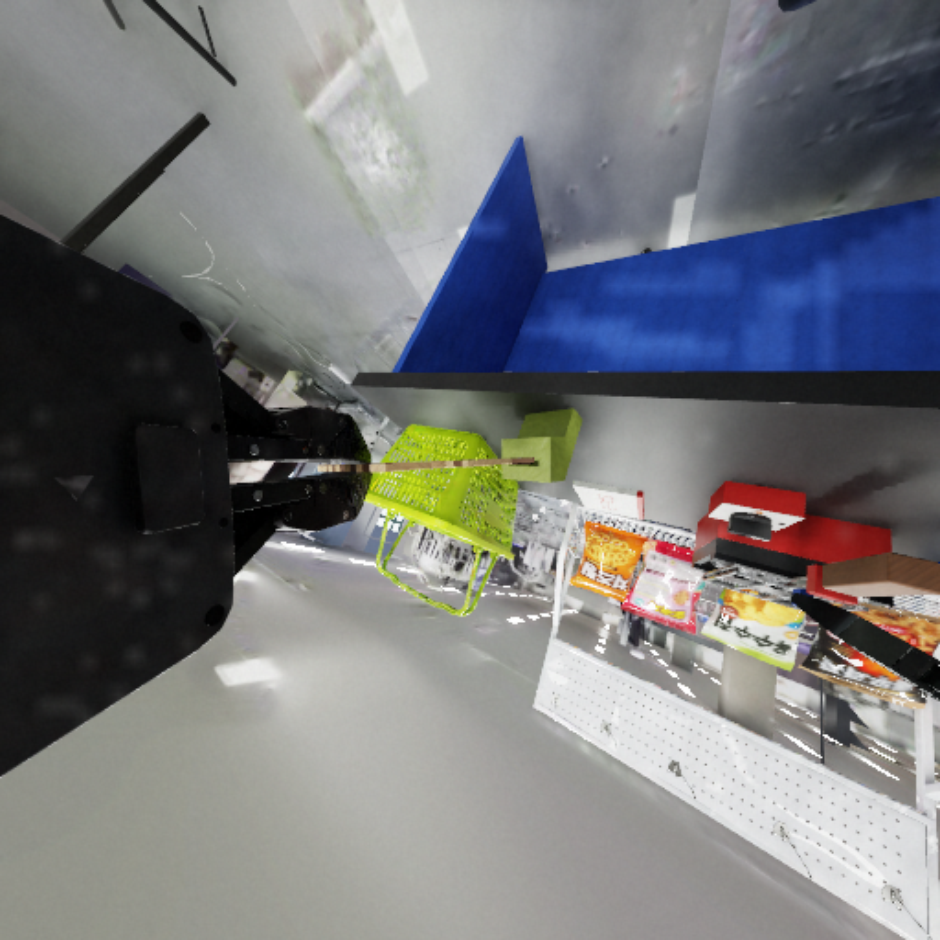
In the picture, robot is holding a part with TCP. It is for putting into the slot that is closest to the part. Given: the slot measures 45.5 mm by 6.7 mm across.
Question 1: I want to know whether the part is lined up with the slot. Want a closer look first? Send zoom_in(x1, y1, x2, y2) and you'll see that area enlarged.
zoom_in(370, 330, 580, 540)
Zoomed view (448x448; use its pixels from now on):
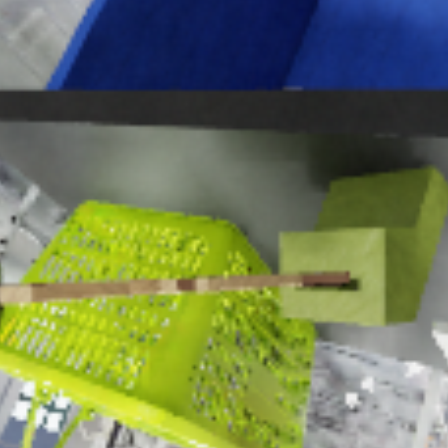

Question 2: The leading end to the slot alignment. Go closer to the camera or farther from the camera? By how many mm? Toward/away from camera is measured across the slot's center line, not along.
Can't tell exactly from this view: probably between 17.0 mm closer and 5.0 mm closer. I'd look again from closer, or from another side.

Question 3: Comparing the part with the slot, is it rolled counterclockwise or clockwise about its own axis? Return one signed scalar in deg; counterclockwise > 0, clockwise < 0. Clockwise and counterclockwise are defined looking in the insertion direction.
+1.9

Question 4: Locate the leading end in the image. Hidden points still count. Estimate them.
[298, 277]

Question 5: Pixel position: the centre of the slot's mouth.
[325, 283]

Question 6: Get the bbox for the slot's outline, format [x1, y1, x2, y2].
[294, 277, 359, 291]

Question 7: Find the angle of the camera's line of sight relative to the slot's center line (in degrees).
38.4

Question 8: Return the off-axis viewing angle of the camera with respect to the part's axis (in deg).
39.0

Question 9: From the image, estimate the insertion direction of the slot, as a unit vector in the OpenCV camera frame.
[0.76, -0.06, 0.65]

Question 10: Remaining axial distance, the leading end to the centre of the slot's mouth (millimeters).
Can't tell exactly from this far: probably 5 to 40 mm. A closer look would help.

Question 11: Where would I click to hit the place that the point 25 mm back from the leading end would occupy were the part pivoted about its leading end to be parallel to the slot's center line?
[267, 279]

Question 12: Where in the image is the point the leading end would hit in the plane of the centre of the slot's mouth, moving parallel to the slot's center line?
[312, 276]
